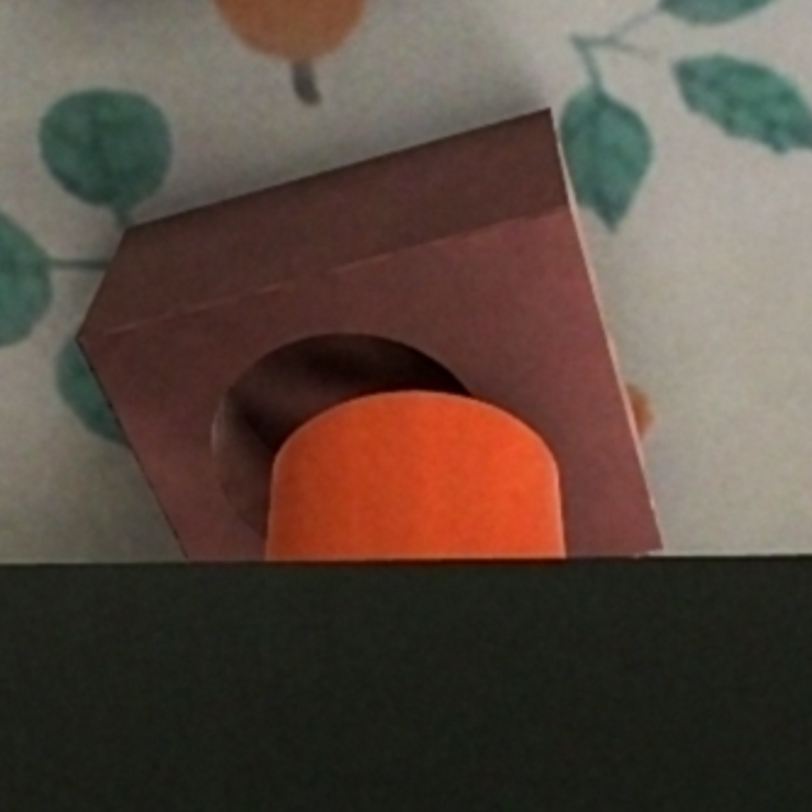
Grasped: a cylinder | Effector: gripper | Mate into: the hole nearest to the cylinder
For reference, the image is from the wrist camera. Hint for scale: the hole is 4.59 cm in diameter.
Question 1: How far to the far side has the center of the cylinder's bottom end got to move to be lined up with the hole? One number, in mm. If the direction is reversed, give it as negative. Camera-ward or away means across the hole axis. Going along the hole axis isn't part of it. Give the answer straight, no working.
3
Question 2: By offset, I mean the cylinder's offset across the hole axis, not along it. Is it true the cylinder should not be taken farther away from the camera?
No
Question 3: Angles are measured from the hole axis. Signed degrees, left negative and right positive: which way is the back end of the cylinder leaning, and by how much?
+2°
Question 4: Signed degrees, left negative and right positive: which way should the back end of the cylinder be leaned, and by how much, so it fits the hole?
-2°
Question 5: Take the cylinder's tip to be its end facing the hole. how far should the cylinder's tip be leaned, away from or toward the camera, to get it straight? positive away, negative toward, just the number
+18°
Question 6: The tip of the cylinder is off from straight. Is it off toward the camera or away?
toward
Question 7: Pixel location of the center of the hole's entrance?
[351, 457]
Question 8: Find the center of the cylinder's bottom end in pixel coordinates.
[415, 479]
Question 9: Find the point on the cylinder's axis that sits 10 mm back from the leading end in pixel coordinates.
[415, 534]
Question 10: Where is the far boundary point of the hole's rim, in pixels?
[346, 568]
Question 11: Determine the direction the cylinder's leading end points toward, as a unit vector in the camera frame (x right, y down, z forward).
[0.00, -0.76, 0.65]
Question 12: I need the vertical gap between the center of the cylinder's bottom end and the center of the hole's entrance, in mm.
9
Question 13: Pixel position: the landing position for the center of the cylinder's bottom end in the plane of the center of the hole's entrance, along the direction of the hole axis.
[416, 446]
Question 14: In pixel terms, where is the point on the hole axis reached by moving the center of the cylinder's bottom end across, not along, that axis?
[348, 490]
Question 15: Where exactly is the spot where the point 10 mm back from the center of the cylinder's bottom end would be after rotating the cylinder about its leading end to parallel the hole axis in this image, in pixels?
[414, 519]
